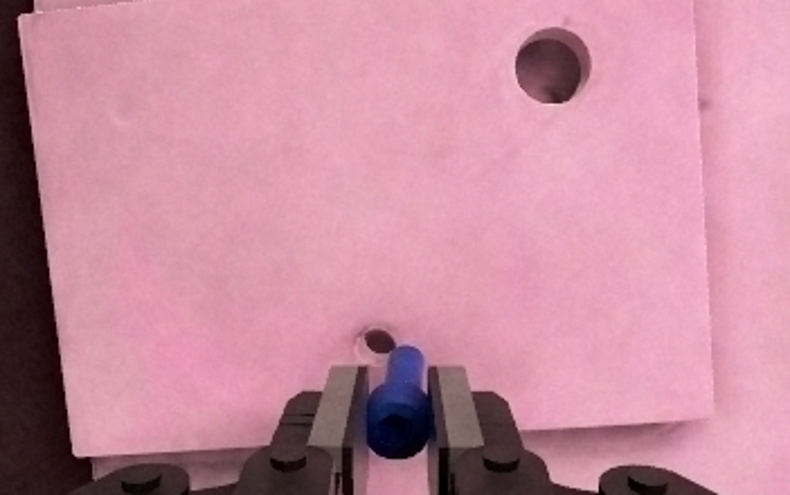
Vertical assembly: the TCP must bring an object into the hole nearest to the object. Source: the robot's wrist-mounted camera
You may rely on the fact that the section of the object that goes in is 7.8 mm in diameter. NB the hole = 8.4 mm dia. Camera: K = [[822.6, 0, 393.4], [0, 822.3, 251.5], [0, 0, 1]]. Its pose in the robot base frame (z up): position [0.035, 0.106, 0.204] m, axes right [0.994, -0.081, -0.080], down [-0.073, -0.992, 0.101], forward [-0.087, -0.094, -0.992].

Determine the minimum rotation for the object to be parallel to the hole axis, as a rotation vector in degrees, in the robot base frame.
[-15, 2, 0]

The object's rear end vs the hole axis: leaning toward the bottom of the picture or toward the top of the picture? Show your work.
Leading end at (406, 360)
20 mm back along its center line: (398, 411)
If it were straight, that would be at (399, 385)
The difference has a component of 26.8 px toward the bottom of the picture
At about 5.27 px/mm, that's 26.8 / 5.27 = 5.1 mm
Its rear end leans asin(5.1 / 20) = 15° that way, so its leading end points toward the top of the picture
=> Down

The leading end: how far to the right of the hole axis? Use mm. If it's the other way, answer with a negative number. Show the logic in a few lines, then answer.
Leading end at (406, 360), hole at (376, 348)
Gap along the axis ≈ 14.9 mm
Pushed straight in, it lands at (410, 345)
Its miss has a component of 34.1 px to the right
Scale that way ≈ 4.39 px/mm
Offset = 34.1 / 4.39 = 7.8 mm
=> 7.8

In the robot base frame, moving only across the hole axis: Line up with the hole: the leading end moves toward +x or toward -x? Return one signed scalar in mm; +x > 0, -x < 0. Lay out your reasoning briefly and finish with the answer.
Move to the right ≈ -7.8 mm, along [1.00, -0.08, 0.00]
Move toward the bottom of the picture ≈ 0.8 mm, along [-0.08, -1.00, 0.00]
x: -7.8 × 1.0 + 0.8 × -0.08 = -7.9 mm
=> -7.9

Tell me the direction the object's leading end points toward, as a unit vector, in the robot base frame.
[0.03, 0.25, -0.97]

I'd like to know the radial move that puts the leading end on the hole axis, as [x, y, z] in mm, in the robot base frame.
[-7.8, -0.1, 0.0]

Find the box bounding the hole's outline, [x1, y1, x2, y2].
[358, 330, 394, 366]

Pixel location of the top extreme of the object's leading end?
(406, 344)

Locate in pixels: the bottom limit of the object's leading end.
(406, 377)

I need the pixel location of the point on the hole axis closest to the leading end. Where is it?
(369, 363)
